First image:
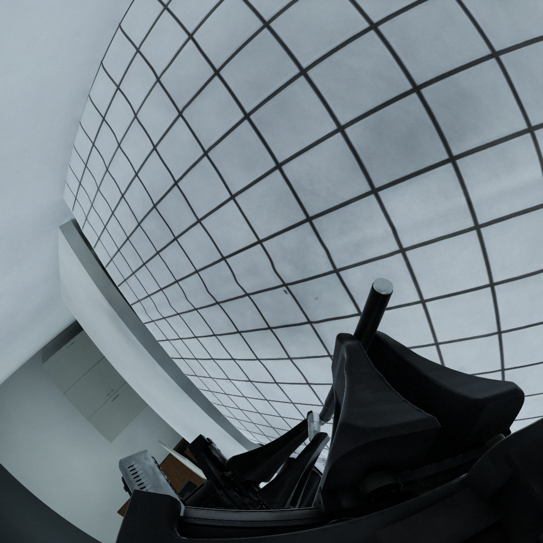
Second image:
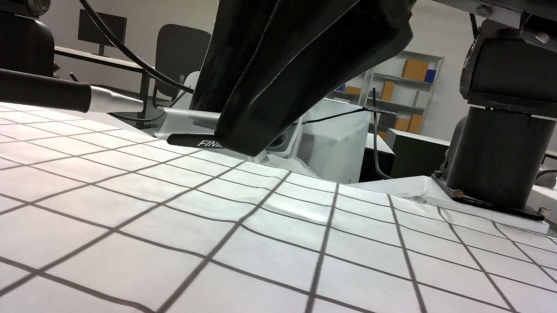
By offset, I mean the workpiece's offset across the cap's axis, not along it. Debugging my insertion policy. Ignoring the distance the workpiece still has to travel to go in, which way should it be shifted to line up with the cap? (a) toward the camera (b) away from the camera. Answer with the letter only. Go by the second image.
a

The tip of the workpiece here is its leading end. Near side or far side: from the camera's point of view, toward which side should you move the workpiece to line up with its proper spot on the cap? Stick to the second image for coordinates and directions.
Near side

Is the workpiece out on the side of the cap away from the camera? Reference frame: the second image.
Yes

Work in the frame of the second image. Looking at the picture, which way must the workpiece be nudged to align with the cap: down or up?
Down

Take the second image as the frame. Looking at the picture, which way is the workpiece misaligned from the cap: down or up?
Up

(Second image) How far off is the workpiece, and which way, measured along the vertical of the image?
4.6 mm toward the top

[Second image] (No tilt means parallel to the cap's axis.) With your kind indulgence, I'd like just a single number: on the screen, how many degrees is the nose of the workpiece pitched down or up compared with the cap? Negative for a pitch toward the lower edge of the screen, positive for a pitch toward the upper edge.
-3°

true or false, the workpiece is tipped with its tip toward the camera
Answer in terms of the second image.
true

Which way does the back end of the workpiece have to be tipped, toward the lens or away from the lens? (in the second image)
Toward the lens
